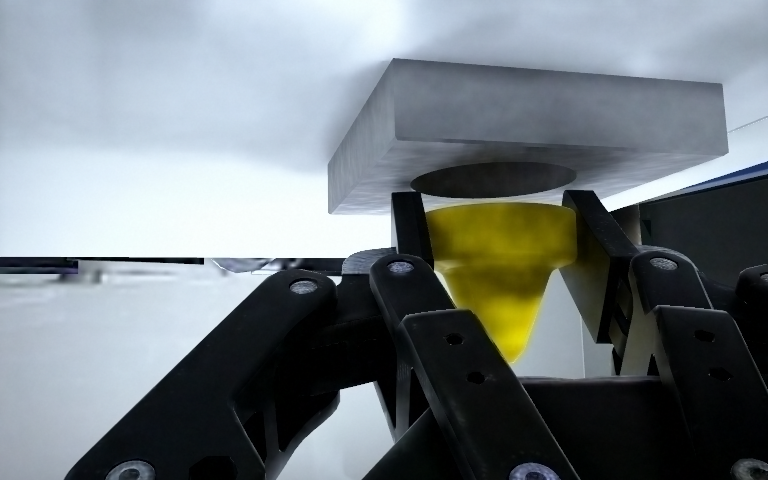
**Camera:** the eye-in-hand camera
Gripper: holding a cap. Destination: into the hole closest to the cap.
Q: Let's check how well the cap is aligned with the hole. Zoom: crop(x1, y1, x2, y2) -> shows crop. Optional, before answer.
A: crop(320, 100, 660, 440)
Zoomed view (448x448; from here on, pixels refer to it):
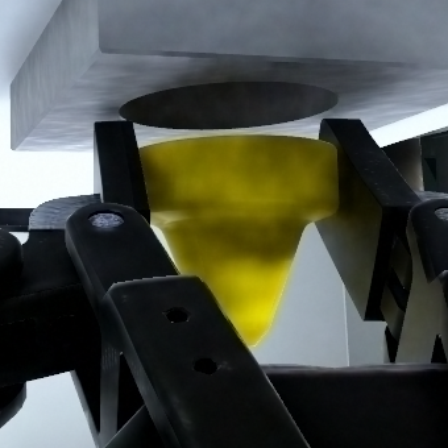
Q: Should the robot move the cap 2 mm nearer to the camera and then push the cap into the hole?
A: Yes. It's already straight, so go ahead.
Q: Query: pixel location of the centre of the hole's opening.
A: (226, 108)
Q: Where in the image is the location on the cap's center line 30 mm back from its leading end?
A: (235, 317)
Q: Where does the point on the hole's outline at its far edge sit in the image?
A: (227, 129)
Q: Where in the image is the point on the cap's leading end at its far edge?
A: (230, 169)
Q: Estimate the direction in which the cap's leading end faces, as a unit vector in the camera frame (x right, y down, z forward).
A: [-0.01, -0.99, 0.13]
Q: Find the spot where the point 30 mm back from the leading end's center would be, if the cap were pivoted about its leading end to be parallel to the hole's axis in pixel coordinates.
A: (237, 316)
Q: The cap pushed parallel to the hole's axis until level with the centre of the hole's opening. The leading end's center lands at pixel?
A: (227, 110)
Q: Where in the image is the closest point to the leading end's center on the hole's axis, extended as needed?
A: (228, 152)
